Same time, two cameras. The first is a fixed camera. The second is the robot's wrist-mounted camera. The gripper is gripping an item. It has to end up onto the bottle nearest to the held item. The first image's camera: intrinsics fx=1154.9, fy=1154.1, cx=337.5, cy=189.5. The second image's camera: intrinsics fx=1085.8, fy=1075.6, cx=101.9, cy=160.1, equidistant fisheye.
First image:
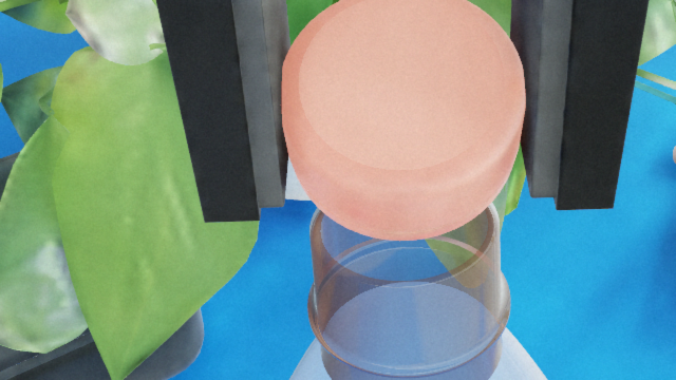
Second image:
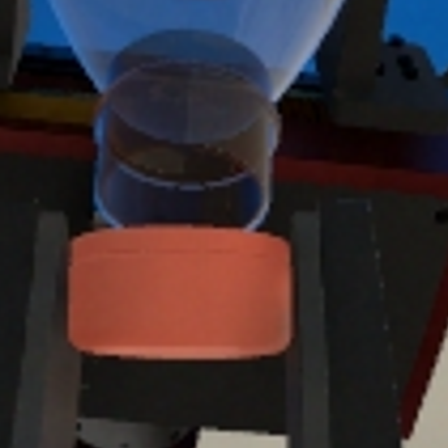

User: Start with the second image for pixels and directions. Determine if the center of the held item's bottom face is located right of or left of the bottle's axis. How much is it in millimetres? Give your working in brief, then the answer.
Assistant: Leading end at (180, 243), bottle at (182, 199)
Gap along the axis ≈ 10.9 mm
Pushed straight on, it lands at (184, 181)
Its miss has a component of 0.8 px right
Scale that way ≈ 7.01 px/mm
Offset = 0.8 / 7.01 = 0.1 mm
Answer: 0.1 mm right
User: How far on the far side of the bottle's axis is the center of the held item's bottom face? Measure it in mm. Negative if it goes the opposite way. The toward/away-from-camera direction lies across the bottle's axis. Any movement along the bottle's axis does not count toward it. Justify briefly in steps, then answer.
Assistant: The second image: leading end at (180, 243), bottle at (182, 199)
The first image: leading end at (402, 139), bottle at (403, 224)
Let g be the gap along the axis, d the offset away from the second image's camera, and s the offset to the right in the second image
s ≈ 0.1 mm
In the second image it looks 6.0 mm out along the axis: 0.79 g + 0.61 d = 6.0
In the first image it looks 11.1 mm out along the axis: 0.77 g - 0.64 d - 0.04 s = 11.1
Solving: g = 10.9 mm, d = -4.3 mm
Answer: -4.3
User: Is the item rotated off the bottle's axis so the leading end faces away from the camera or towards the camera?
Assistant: Towards
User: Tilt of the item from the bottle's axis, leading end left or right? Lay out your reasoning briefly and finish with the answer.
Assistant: Leading end at (180, 243)
10 mm back along its center line: (179, 316)
If it were straight, that would be at (177, 305)
The difference has a component of 3.1 px right
At about 7.6 px/mm, that's 3.1 / 7.6 = 0.4 mm
Its back end leans asin(0.4 / 10) = 2° that way, so its leading end points left
Answer: Left
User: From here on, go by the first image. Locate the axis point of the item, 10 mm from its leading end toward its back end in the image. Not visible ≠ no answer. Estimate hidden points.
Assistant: (401, 100)
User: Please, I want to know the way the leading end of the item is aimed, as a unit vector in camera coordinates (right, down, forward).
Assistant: [0.06, 0.44, 0.90]
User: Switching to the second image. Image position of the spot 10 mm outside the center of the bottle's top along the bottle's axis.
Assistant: (179, 255)
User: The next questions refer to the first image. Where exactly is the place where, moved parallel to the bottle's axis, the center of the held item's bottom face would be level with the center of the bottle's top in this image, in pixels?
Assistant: (405, 204)
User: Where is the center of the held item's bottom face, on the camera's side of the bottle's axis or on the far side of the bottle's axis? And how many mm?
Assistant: 4.3 mm to the far side
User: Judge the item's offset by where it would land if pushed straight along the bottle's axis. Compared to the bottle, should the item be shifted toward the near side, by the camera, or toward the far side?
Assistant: Toward the near side, 4.3 mm.
